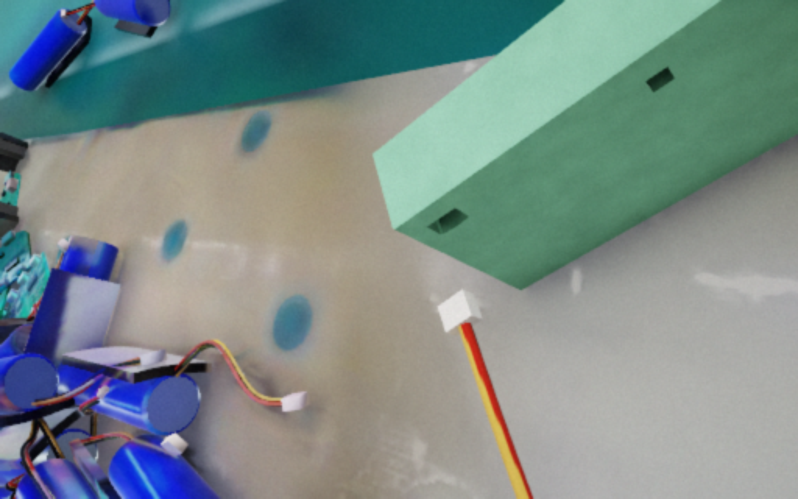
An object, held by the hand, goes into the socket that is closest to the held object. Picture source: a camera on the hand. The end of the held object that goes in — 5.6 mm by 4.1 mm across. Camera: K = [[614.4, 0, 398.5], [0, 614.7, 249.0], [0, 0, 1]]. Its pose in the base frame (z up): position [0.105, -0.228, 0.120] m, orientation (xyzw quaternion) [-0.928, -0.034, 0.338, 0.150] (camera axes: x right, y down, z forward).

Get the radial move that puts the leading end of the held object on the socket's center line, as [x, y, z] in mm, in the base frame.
[2.8, 1.5, -0.1]

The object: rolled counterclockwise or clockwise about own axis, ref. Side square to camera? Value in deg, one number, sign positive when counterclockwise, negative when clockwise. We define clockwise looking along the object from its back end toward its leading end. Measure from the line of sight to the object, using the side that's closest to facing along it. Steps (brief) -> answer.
Across its leading end, its midline runs from (444, 308) to (468, 291)
Square to the camera, that would run from (440, 304) to (472, 295)
So it's rolled about 33° counterclockwise
Answer: 33

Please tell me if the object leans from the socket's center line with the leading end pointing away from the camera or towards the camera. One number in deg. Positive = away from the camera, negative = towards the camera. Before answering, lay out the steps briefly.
If it were straight, the object would be seen about 64° from end-on
It's seen about 57° from end-on
Its back end leans 64 - 57 = 7° towards the camera, so its leading end points away from the camera
Answer: 7

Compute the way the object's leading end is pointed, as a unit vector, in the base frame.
[-0.50, 0.86, -0.12]

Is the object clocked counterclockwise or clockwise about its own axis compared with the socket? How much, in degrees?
3 degrees counterclockwise

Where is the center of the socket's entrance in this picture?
(448, 222)

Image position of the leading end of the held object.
(456, 299)

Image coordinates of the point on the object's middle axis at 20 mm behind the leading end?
(487, 411)

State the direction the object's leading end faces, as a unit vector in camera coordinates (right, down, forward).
[-0.17, -0.76, 0.63]

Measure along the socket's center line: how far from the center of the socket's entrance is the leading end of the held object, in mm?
14.3 mm

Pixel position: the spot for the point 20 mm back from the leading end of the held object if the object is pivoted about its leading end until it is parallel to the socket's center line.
(492, 415)

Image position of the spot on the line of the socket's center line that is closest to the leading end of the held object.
(471, 291)

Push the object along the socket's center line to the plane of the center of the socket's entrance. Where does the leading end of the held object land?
(434, 230)
